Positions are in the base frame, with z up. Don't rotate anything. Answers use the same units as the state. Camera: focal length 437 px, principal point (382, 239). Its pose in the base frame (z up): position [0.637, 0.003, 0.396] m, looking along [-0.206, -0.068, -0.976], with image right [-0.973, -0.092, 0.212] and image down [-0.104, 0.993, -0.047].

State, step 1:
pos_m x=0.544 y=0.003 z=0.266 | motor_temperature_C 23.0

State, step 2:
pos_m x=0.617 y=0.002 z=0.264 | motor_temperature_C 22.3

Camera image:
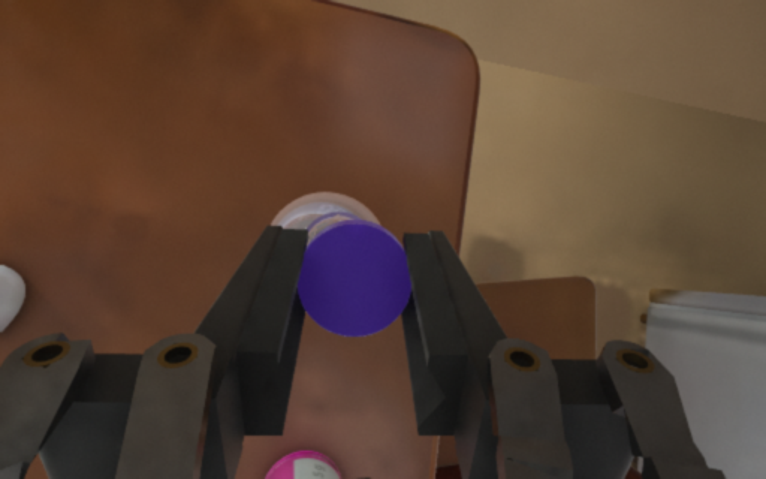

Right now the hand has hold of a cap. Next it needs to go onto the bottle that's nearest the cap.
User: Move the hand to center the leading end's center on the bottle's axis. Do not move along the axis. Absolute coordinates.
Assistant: x=0.618 y=-0.006 z=0.264
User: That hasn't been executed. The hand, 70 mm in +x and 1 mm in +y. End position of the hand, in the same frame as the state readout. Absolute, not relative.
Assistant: x=0.687 y=0.003 z=0.264
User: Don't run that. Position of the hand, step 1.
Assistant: x=0.544 y=0.003 z=0.266
